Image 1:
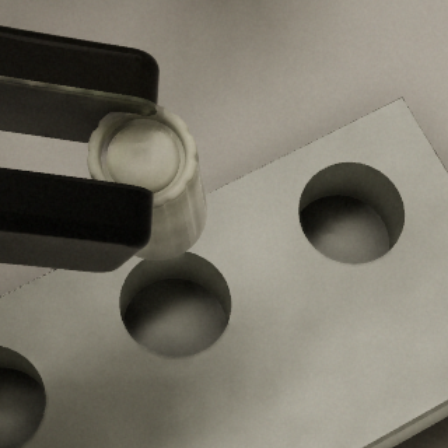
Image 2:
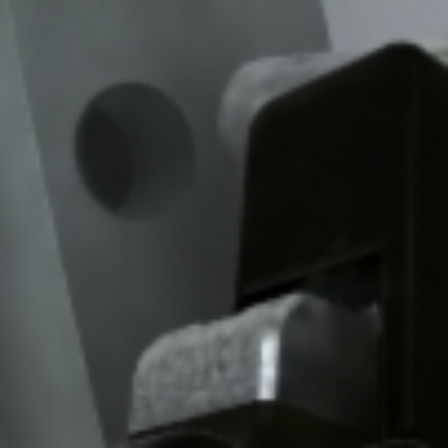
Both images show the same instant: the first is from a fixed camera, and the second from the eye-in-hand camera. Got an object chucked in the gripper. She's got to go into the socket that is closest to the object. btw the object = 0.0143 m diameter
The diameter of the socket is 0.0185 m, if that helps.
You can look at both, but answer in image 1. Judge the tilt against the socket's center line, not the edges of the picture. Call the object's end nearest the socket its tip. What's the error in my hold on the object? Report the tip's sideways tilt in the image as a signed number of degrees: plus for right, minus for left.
3°
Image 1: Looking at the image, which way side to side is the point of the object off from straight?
Right
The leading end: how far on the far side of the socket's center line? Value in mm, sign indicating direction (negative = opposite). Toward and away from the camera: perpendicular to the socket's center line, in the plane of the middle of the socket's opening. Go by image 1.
4
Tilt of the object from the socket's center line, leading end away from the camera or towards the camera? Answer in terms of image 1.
Away
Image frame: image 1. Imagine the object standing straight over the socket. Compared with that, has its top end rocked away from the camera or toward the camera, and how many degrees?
Toward the camera, 5 degrees.
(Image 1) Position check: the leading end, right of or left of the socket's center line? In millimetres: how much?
Left, 3 mm
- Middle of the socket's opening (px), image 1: [175, 303]
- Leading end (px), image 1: [156, 211]
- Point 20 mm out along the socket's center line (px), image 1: [176, 268]
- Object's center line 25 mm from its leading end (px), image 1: [143, 161]
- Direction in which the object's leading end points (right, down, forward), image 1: [-0.09, 0.12, 0.99]
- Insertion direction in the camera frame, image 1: [-0.15, 0.21, 0.97]
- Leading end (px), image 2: [269, 123]
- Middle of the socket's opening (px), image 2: [136, 150]
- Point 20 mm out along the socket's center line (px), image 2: [220, 129]
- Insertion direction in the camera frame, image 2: [-0.62, 0.20, 0.76]
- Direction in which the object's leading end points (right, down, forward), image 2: [-0.68, 0.11, 0.73]
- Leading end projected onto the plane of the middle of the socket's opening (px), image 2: [108, 162]
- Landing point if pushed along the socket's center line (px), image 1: [157, 282]
